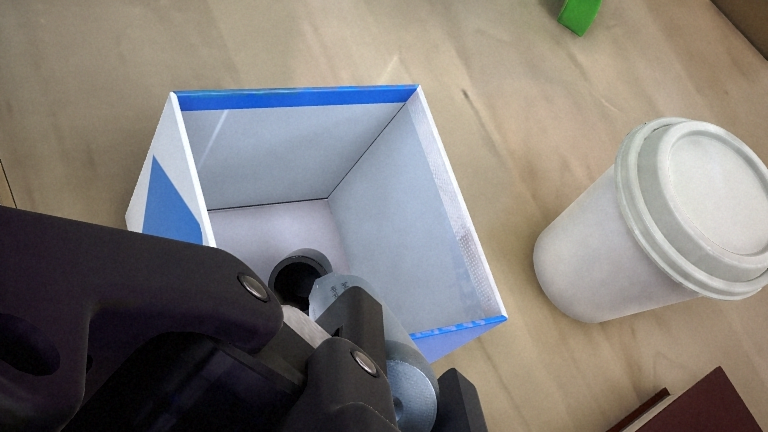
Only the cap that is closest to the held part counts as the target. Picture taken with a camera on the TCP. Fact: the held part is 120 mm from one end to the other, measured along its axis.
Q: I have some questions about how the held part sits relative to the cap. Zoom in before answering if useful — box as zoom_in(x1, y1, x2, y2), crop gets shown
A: zoom_in(220, 190, 440, 410)
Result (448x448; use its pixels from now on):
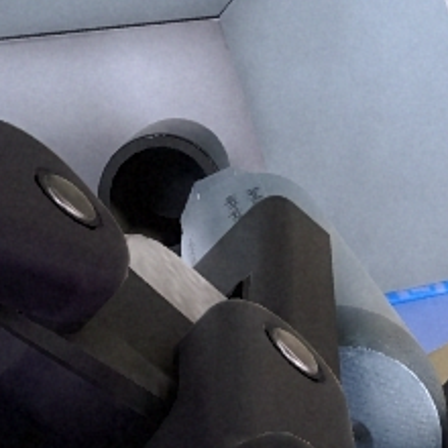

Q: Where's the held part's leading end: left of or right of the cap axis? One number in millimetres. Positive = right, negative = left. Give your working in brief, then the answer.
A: Leading end at (232, 217), cap at (160, 197)
Gap along the axis ≈ 28.3 mm
Pushed straight in, it lands at (241, 191)
Its miss has a component of 80.6 px right
Scale that way ≈ 5.76 px/mm
Offset = 80.6 / 5.76 = 14.0 mm
=> 14.0

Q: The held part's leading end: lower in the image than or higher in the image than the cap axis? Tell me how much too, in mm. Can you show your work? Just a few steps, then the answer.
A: Leading end at (232, 217), cap at (160, 197)
Gap along the axis ≈ 28.3 mm
Pushed straight in, it lands at (241, 191)
Its miss has a component of 6.0 px up in the image
Scale that way ≈ 5.71 px/mm
Offset = 6.0 / 5.71 = 1.1 mm
=> higher, 1.1 mm
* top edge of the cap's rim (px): (160, 145)
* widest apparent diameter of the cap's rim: 103 px
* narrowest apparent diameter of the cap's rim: 101 px
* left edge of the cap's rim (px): (109, 197)
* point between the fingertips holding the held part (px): (324, 379)
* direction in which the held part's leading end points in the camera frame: [-0.13, -0.07, 0.99]
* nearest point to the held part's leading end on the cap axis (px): (143, 224)
